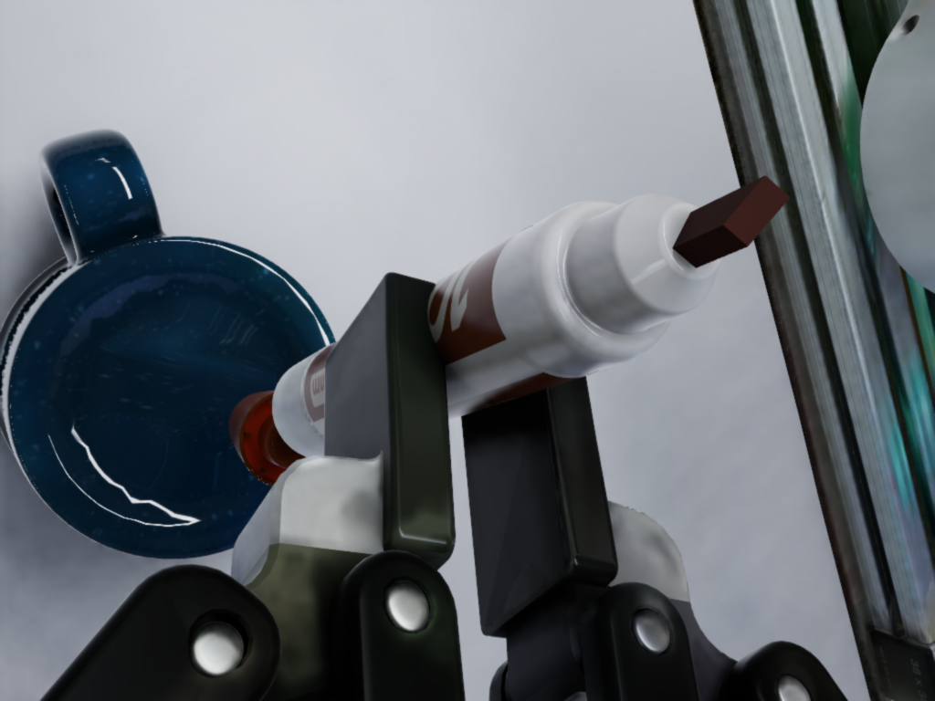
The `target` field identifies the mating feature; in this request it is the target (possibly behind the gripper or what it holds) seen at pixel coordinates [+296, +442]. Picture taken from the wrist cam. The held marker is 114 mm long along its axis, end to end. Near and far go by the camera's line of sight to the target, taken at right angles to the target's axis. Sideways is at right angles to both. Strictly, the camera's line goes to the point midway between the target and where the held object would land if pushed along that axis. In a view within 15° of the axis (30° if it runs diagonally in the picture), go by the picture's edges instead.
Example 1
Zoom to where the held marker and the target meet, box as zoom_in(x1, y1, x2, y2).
zoom_in(200, 330, 430, 560)
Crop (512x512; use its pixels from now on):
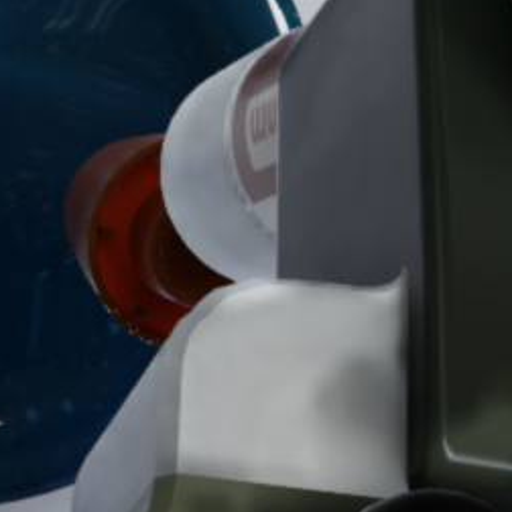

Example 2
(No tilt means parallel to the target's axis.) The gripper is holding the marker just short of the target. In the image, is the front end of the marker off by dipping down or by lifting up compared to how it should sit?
down

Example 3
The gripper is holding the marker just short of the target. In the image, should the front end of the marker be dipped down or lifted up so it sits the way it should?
up

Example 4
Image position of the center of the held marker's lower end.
(269,175)

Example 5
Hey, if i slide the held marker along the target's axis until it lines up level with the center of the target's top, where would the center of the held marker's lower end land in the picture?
(233,163)

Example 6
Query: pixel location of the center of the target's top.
(214,250)
